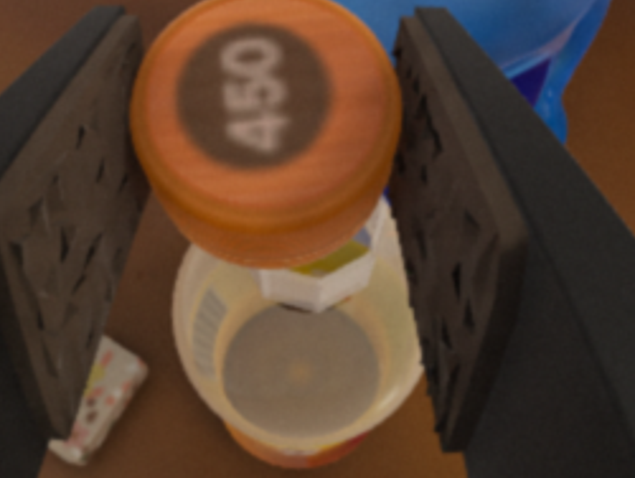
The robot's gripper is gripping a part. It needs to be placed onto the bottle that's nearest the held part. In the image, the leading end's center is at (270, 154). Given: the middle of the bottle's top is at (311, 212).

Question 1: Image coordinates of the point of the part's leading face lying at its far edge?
(271, 52)
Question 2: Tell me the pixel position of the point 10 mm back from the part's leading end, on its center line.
(267, 125)
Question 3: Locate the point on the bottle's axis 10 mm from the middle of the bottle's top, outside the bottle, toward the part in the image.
(312, 186)
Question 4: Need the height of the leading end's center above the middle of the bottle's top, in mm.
23.6
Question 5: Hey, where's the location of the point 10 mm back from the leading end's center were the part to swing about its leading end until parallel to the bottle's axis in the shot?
(267, 114)
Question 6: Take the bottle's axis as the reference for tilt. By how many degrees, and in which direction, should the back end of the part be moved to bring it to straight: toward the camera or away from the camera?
8.6°, away from the camera
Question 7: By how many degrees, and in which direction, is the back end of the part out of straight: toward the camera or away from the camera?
8.6°, toward the camera
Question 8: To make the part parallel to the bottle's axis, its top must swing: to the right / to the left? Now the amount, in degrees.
0.3° right
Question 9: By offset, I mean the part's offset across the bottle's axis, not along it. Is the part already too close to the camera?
Yes
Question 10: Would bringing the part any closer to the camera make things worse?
Yes
